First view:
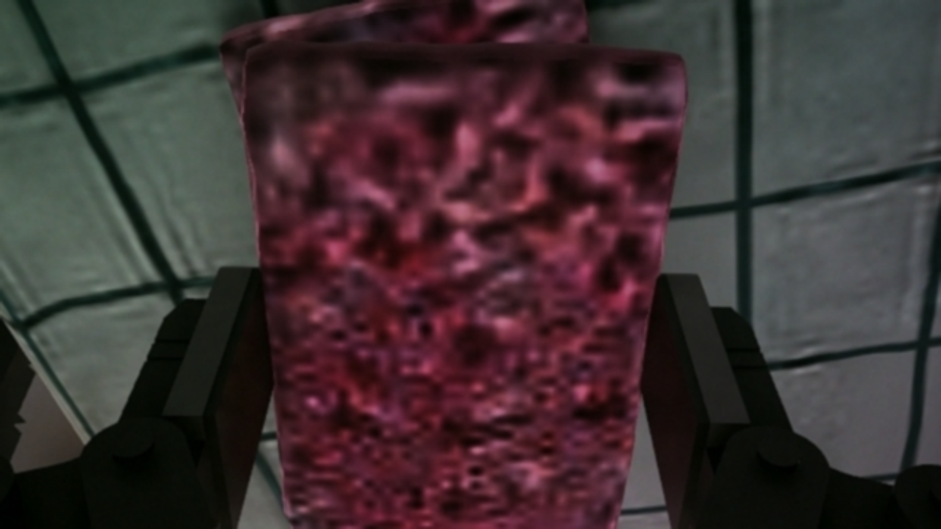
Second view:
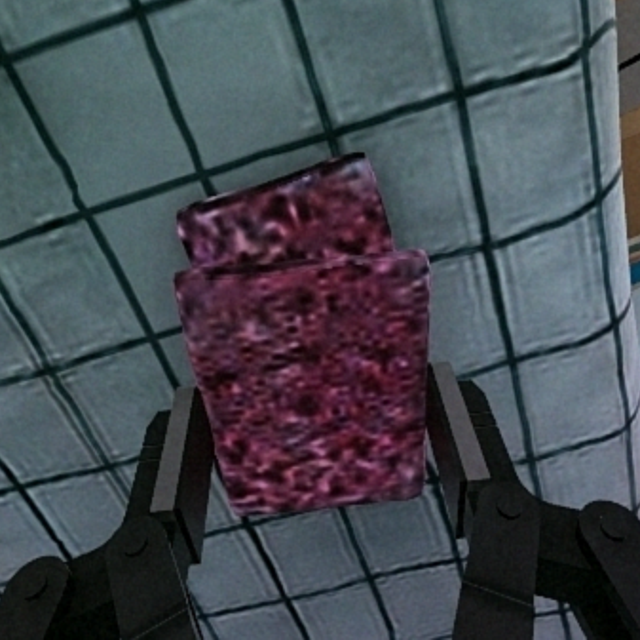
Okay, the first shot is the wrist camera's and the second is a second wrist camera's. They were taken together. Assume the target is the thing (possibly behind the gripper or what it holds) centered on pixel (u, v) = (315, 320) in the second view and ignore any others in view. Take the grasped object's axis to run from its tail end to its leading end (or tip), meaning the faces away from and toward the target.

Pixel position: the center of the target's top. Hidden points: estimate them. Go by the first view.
(451, 238)

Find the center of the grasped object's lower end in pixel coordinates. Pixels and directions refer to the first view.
(457, 316)

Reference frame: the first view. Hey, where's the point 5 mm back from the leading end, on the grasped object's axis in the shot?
(457, 335)

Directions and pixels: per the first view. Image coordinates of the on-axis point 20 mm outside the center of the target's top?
(450, 312)

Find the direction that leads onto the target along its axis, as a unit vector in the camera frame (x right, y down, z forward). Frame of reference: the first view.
[-0.01, -0.65, 0.76]

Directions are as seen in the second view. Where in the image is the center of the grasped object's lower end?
(316, 393)

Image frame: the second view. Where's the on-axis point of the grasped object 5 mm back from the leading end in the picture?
(317, 407)

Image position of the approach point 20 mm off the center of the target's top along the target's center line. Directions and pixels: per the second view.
(317, 358)

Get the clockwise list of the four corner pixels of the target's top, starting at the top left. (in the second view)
(166, 216), (368, 153), (441, 407), (274, 450)

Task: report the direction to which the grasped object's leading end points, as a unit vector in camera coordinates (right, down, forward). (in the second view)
[-0.05, -0.52, 0.85]

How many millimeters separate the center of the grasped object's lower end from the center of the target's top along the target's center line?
28 mm

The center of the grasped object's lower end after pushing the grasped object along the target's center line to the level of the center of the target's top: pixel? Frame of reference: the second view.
(314, 336)

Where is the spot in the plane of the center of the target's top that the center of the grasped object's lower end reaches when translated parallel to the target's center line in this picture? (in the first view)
(457, 212)

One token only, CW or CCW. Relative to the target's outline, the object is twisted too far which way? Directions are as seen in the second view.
CW

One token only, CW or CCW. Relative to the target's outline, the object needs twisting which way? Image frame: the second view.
CCW

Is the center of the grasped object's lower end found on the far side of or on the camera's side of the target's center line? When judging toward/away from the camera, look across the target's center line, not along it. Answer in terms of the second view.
Far side

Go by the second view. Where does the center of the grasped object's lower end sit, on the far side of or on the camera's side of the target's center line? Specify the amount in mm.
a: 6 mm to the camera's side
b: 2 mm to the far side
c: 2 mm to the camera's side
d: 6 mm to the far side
d

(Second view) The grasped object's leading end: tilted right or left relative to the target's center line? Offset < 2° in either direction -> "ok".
ok

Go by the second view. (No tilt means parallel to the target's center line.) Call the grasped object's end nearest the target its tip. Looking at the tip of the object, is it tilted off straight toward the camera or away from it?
Toward

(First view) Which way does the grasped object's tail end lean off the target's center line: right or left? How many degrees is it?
Left, 1°
